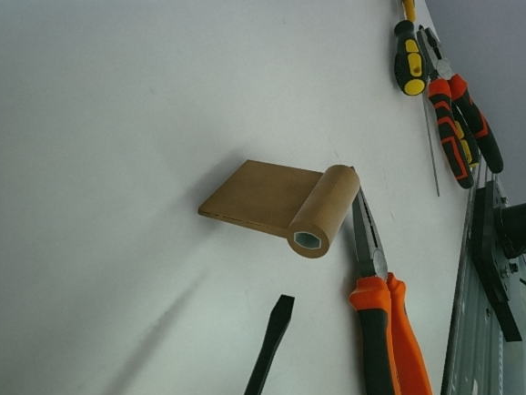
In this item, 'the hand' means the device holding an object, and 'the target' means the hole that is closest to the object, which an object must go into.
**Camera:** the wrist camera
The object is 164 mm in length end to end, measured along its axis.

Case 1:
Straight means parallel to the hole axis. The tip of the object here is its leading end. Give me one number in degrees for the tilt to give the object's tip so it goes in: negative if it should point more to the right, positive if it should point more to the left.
-7°
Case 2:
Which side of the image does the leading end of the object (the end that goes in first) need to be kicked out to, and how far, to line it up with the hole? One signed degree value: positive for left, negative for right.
-7°
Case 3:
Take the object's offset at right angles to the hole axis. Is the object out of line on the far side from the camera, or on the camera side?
On the far side from the camera, 13.8 mm.
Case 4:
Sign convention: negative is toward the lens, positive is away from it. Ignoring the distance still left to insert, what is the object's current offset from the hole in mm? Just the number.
13.8
